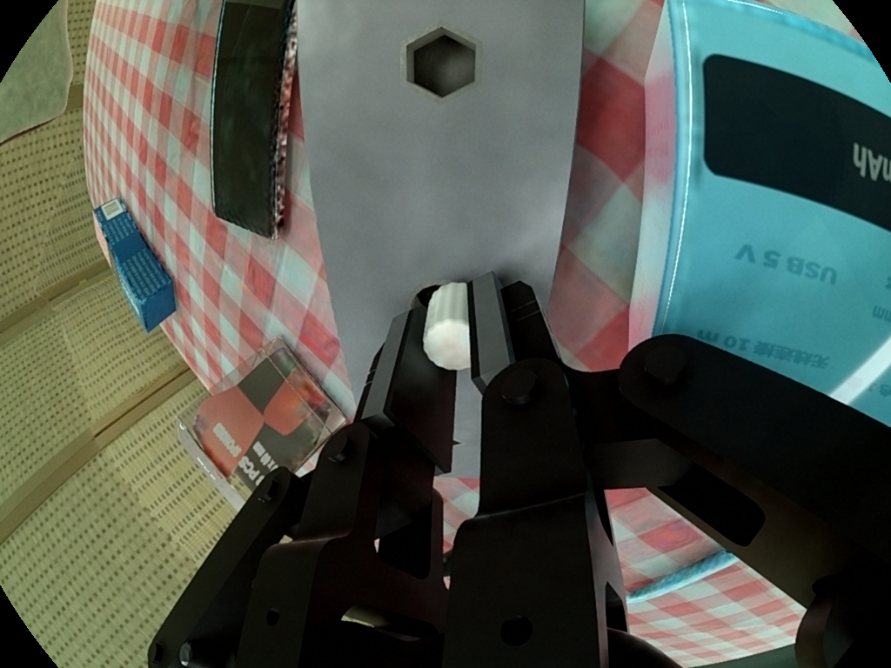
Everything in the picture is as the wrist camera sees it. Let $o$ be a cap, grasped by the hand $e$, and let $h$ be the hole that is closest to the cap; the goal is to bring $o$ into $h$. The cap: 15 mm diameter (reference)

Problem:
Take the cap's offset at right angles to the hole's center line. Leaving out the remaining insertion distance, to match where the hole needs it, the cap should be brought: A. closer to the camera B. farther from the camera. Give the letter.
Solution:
B
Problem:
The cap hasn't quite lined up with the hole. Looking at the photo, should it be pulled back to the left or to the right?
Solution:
It should be pulled back to the left.
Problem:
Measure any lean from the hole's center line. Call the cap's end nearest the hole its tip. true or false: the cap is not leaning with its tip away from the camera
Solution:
false
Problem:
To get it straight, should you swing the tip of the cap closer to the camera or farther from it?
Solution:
closer
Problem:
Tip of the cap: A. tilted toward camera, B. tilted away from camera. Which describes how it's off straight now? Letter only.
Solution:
B
